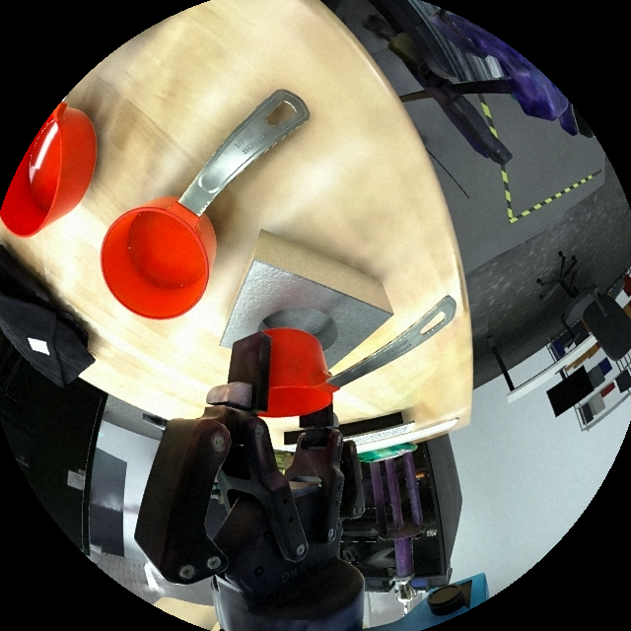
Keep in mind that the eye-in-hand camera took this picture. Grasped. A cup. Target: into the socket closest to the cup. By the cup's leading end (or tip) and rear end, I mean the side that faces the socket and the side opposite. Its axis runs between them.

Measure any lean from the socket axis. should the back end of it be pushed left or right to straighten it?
left
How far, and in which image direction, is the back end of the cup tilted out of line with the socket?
5° to the right
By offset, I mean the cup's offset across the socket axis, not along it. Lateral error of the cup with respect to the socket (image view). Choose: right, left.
Left
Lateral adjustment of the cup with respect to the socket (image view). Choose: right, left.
Right
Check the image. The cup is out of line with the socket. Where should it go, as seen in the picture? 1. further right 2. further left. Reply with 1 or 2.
1
